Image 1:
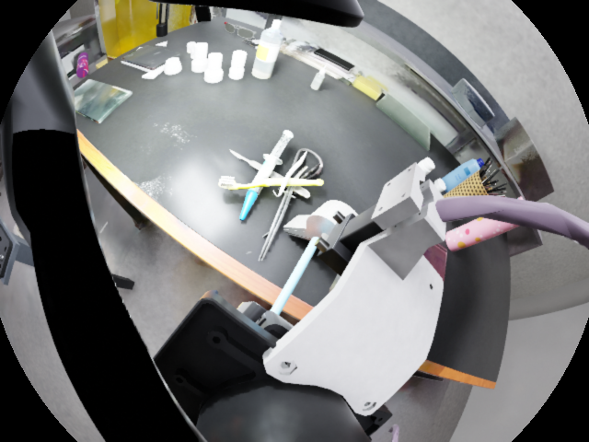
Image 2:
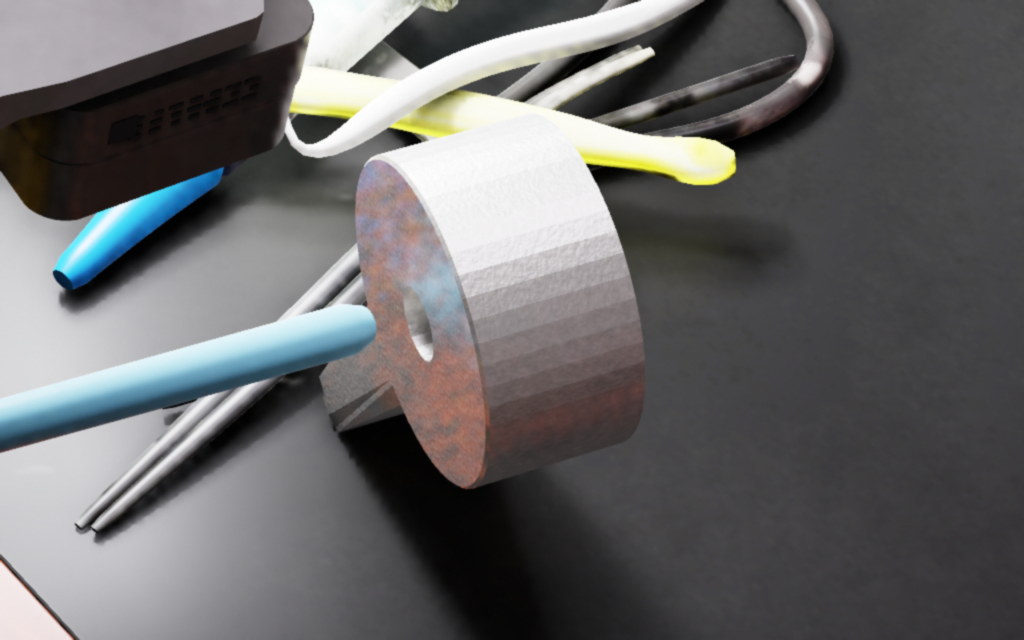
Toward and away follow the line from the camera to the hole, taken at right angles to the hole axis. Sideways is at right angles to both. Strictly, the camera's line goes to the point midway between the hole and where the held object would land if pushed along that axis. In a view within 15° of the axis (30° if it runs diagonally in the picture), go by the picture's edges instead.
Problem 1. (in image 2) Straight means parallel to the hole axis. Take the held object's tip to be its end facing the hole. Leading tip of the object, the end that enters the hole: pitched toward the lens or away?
Away

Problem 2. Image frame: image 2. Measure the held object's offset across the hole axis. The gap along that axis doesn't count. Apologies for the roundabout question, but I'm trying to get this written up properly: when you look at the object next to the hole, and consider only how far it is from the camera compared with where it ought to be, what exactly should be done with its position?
Move it closer to the camera

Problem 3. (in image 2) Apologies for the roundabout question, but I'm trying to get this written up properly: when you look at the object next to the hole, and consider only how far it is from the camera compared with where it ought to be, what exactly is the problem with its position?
It's too far from the camera

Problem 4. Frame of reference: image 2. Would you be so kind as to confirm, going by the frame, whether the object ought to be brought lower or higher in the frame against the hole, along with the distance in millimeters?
Lower, 2.4 mm
